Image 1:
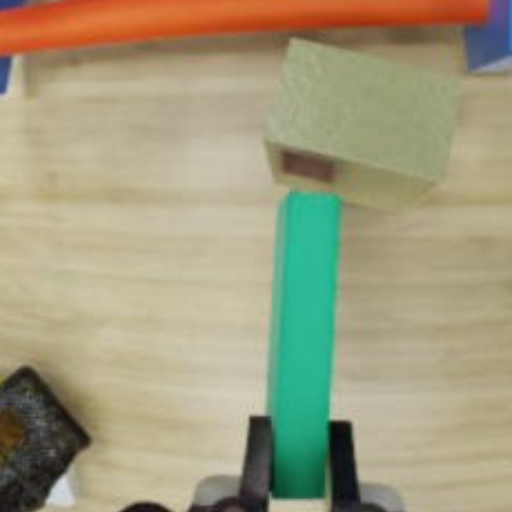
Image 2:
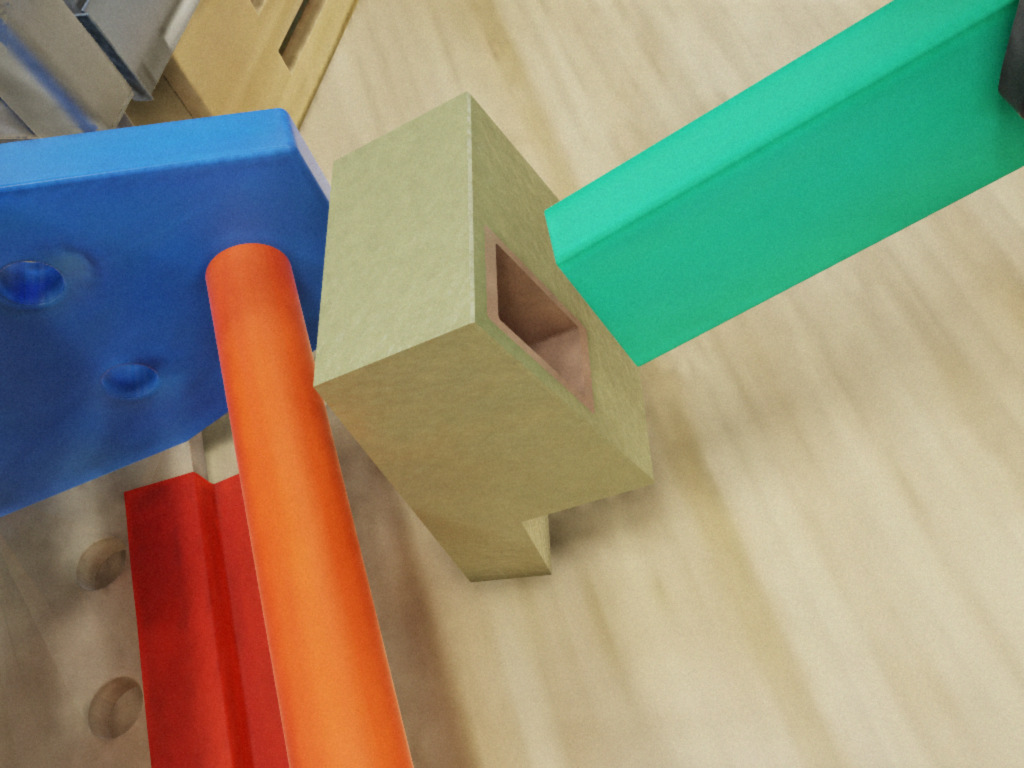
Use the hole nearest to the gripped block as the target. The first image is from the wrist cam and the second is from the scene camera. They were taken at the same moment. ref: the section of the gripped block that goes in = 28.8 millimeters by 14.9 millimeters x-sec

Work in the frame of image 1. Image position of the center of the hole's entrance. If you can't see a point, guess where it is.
(307, 167)
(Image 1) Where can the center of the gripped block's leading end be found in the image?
(306, 200)
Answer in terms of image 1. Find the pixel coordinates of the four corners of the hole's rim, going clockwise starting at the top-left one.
(280, 149), (334, 162), (329, 182), (284, 171)
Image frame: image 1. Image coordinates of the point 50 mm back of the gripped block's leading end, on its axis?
(297, 362)
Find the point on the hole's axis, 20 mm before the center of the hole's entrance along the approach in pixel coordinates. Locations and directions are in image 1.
(291, 229)
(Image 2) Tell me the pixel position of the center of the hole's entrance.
(542, 323)
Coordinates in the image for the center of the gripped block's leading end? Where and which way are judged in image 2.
(591, 291)
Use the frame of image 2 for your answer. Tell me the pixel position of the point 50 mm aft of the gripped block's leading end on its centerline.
(870, 136)
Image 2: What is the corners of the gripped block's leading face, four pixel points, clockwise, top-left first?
(542, 209), (621, 314), (637, 369), (554, 263)
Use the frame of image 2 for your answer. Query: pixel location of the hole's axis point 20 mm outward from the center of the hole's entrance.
(646, 283)
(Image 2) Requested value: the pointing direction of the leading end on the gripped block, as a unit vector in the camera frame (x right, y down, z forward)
[-0.84, 0.45, 0.31]
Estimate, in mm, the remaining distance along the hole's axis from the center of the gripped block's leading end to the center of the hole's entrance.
10.1 mm
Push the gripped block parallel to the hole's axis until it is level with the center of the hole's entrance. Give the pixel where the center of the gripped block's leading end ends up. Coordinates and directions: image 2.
(540, 311)
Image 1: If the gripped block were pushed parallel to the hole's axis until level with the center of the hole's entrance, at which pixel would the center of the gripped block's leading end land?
(314, 169)
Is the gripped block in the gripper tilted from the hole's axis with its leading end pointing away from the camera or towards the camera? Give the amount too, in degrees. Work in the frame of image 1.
towards, 0.4°
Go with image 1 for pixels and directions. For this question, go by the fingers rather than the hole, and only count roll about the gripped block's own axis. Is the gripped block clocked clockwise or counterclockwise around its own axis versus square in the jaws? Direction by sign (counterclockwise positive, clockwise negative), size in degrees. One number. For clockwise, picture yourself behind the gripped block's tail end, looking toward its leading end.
-8.0
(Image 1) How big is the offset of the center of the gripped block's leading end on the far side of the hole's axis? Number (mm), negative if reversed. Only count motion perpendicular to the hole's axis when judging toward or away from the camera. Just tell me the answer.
-0.5
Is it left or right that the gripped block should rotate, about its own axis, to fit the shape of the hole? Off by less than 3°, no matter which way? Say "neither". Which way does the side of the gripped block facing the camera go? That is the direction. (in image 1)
left
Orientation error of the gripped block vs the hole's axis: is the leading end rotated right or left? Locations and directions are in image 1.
left
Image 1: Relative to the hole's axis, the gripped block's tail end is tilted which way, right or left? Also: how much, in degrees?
right, 10.4°
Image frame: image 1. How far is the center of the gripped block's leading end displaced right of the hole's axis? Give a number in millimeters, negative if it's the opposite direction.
+2.3
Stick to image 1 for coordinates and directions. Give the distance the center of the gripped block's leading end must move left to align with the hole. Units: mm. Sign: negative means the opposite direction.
+2.3
